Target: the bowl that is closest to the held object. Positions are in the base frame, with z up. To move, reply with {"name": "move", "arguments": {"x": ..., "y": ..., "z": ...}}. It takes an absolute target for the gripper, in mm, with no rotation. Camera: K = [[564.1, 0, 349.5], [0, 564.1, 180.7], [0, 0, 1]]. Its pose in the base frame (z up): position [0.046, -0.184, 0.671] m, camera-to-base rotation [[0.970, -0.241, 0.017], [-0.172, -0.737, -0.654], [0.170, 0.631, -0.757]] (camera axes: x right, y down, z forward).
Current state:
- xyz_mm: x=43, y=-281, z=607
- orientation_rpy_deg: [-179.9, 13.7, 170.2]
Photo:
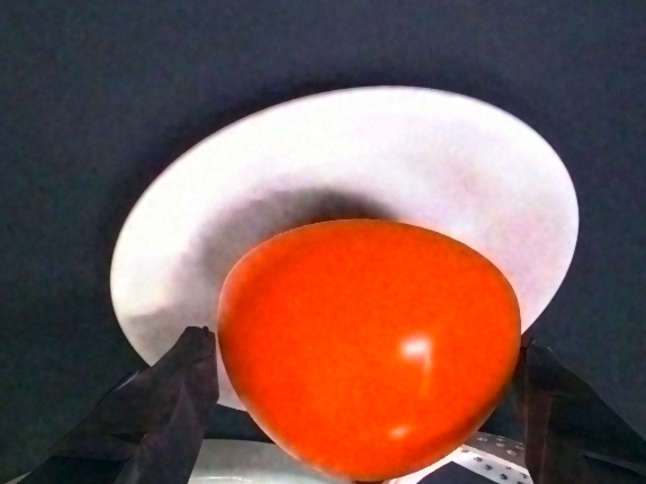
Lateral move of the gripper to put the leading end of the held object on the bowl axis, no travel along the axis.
{"name": "move", "arguments": {"x": 43, "y": -285, "z": 607}}
